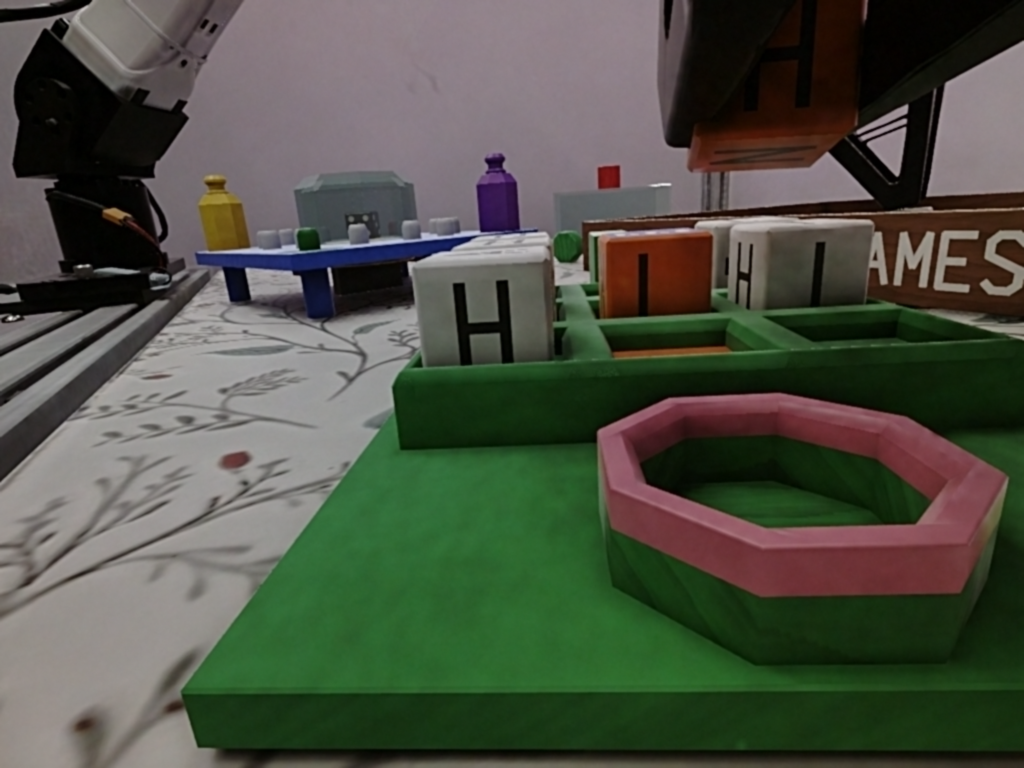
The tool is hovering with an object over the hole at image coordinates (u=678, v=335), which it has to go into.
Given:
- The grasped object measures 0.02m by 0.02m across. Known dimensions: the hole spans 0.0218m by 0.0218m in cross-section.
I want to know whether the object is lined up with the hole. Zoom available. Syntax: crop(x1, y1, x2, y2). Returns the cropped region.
crop(474, 0, 1024, 550)
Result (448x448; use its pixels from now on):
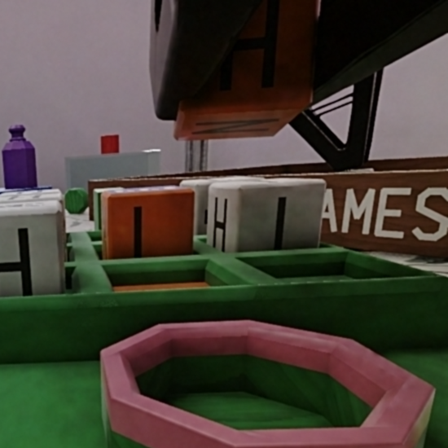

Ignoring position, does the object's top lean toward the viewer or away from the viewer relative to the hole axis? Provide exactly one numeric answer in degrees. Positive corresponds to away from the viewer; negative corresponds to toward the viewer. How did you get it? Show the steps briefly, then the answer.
If it were straight, the object would be seen about 93° from end-on
It's seen about 104° from end-on
Its top leans 104 - 93 = 11° away from the viewer, so its leading end points toward the viewer
Answer: 11

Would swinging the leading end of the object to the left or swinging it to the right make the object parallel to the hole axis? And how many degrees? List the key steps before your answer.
Leading end at (232, 126)
10 mm back along its center line: (236, 68)
If it were straight, that would be at (236, 66)
The difference has a component of 1.1 px to the right
At about 6.2 px/mm, that's 1.1 / 6.2 = 0.2 mm
Its top leans asin(0.2 / 10) = 1° that way, so its leading end points to the left
Answer: Right, 1 degree

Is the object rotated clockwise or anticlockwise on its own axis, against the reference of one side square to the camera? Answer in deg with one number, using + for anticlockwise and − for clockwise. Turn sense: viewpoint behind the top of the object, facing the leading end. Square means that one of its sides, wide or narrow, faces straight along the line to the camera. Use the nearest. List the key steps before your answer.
Across its leading end, its midline runs from (175, 129) to (293, 123)
Square to the camera, that would run from (175, 132) to (295, 121)
So it's rolled about 9° anticlockwise
Answer: 9

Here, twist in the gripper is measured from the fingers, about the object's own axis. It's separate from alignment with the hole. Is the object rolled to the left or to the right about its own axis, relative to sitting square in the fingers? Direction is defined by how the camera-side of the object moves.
Left

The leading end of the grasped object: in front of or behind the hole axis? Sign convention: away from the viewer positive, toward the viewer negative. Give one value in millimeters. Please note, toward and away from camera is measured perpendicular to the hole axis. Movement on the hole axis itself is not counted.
4.2

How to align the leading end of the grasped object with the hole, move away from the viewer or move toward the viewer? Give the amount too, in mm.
Toward, 4.2 mm

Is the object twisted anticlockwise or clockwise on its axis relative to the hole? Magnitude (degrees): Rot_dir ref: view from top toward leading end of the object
Clockwise, 10 degrees

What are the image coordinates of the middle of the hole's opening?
(166, 273)

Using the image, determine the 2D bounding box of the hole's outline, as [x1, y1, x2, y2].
[102, 259, 250, 291]

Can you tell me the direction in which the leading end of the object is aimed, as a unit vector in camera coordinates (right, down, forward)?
[-0.01, 0.99, 0.13]

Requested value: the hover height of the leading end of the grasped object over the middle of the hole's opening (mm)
26.4 mm

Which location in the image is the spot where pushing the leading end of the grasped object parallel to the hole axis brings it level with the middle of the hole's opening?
(224, 269)

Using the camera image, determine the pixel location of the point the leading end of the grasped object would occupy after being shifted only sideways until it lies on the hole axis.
(169, 131)
